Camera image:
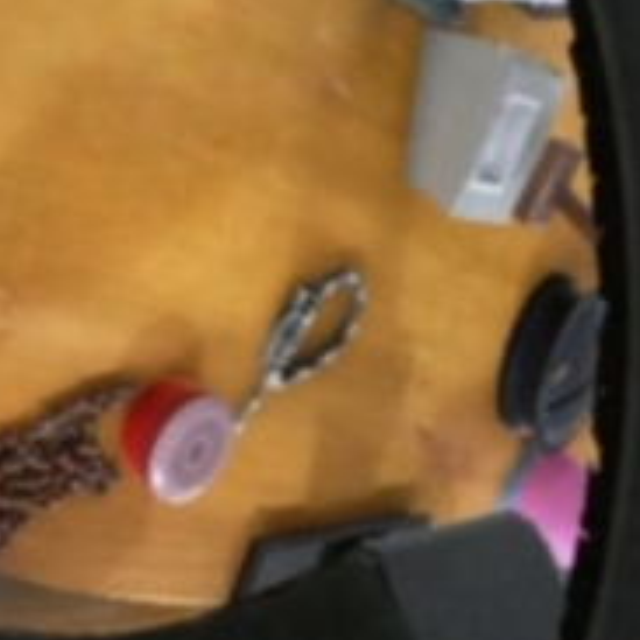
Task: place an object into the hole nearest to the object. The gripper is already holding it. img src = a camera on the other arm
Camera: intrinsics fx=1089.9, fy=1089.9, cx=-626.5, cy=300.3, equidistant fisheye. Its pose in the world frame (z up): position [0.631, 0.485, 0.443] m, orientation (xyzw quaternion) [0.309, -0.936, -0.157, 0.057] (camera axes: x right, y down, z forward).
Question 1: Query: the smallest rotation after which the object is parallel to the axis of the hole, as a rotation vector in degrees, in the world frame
[0, 5, -1]

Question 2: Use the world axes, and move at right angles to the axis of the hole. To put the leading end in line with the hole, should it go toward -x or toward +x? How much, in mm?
Can't tell exactly from this view: probably between 10.0 mm +x and 25.0 mm +x. A closer look or another angle would help.

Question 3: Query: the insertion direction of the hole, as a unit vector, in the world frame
[0.16, -0.28, -0.95]

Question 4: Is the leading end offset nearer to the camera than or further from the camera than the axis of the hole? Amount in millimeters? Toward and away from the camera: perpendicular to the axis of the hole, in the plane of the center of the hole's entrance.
Unclear from this view: somewhere between 5.0 mm further and 24.0 mm further. A closer look or another angle would help.

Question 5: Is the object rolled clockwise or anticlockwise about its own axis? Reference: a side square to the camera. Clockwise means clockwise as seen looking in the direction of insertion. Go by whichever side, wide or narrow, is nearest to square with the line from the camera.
anticlockwise
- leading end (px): (540, 175)
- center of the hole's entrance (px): (506, 145)
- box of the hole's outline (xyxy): [473, 100, 537, 187]
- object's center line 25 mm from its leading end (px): (567, 202)
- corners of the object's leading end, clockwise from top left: (549, 136), (570, 139), (532, 213), (509, 212)
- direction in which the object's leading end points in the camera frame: [-0.03, -0.66, 0.75]

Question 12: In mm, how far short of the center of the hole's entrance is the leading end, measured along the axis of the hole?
Hard to tell at this size: about 15 to 92 mm. A closer look would help.
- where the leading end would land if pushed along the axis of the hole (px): (514, 151)
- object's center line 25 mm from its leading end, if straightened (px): (567, 200)
